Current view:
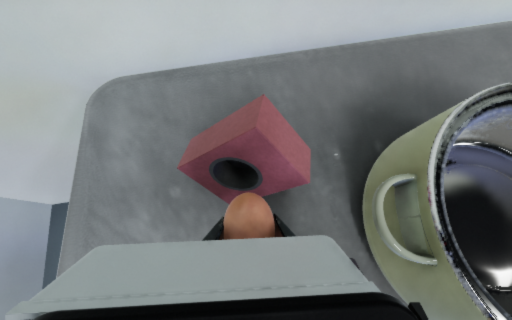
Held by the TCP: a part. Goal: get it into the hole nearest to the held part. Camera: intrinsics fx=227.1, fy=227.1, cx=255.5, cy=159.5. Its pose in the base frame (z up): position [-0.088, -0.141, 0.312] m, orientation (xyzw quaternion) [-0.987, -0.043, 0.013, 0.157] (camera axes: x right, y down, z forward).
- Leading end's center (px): (247, 193)
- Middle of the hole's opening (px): (235, 175)
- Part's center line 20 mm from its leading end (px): (248, 216)
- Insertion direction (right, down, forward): [0.16, -0.75, 0.64]
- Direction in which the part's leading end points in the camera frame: [-0.05, -0.89, 0.46]
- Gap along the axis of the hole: 17.6 mm
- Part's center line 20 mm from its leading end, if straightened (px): (243, 214)
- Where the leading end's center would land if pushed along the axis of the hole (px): (251, 177)
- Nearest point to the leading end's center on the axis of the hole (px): (231, 191)
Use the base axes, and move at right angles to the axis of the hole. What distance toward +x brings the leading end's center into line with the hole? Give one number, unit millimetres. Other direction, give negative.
-15.0
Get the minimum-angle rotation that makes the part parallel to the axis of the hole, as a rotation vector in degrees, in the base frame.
[-13, -4, -12]
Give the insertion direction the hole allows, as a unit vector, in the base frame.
[0.08, 0.92, -0.37]
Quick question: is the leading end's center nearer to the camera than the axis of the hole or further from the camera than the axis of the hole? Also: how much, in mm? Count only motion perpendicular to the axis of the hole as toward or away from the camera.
3.0 mm nearer
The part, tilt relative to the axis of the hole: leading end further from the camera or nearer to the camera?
Nearer
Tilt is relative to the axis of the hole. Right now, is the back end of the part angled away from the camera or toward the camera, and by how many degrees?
Away from the camera, 11 degrees
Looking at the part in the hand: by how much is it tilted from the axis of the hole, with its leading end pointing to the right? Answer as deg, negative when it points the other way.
-14
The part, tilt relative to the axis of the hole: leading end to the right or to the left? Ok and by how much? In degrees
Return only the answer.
14 deg left
